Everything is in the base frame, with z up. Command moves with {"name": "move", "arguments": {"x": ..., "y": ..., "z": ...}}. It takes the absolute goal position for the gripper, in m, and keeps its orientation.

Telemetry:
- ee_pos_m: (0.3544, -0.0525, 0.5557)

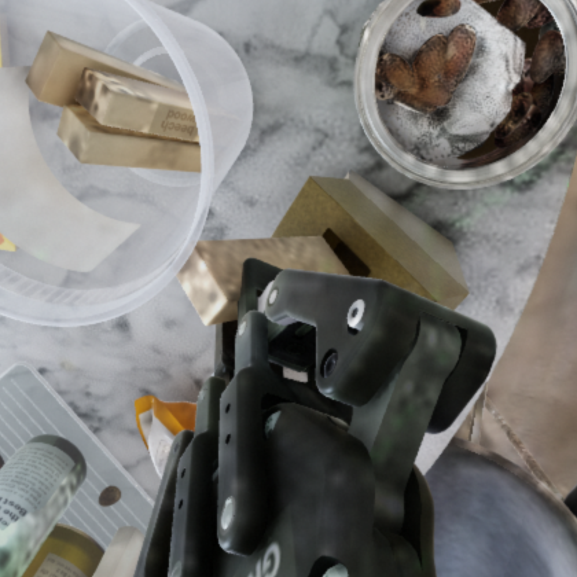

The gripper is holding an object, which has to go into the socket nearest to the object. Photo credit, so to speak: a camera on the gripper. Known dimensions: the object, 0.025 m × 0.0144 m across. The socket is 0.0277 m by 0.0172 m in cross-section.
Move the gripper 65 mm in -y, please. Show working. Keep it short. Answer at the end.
Now at (0.3544, -0.0525, 0.5557)
Move by (0.0000, -0.0650, 0.0000)
x: 0.3544 + 0.0000 = 0.3544
y: -0.0525 - 0.0650 = -0.1175
z: 0.5557 + 0.0000 = 0.5557
So: {"name": "move", "arguments": {"x": 0.3544, "y": -0.1175, "z": 0.5557}}
